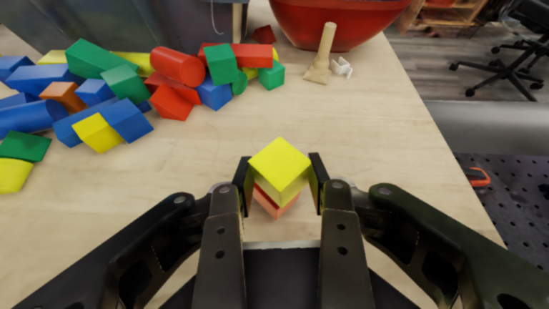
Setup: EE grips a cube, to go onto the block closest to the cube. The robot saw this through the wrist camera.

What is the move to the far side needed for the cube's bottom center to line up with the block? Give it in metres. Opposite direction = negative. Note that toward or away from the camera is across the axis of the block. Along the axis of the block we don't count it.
0.0019

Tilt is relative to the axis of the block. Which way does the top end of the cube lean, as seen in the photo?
Left

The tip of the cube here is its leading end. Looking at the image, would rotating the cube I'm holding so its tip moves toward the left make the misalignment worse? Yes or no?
No

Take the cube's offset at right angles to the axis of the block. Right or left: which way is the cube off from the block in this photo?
It's off to the right.

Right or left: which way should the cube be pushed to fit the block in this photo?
It should be pushed to the left.
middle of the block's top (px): (277, 183)
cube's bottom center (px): (281, 181)
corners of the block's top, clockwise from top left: (250, 182), (277, 161), (303, 184), (276, 210)
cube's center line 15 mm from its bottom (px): (280, 172)
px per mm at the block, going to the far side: 1.2
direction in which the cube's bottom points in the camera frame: [0.07, 0.56, 0.83]
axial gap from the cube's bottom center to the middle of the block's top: 0.0081 m
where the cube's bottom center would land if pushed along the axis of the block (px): (280, 186)
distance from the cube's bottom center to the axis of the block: 0.0037 m
